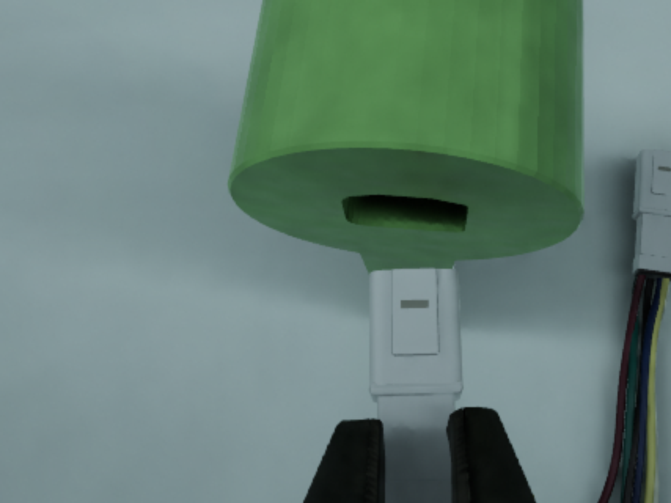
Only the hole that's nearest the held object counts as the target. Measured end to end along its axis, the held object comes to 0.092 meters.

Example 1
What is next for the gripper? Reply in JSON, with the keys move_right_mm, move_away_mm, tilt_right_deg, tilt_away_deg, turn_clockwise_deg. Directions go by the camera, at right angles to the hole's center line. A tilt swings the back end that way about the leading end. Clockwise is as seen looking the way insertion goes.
{"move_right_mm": -1.9, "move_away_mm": 2.9, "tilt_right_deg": -3, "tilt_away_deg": 0, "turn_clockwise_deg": 0}
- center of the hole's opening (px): x=404, y=213
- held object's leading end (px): x=414, y=274
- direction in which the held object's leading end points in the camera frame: [0.02, -0.89, 0.45]
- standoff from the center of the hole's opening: 9 mm
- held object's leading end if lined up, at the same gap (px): x=398, y=278
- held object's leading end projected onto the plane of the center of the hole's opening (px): x=420, y=207
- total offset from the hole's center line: 3 mm
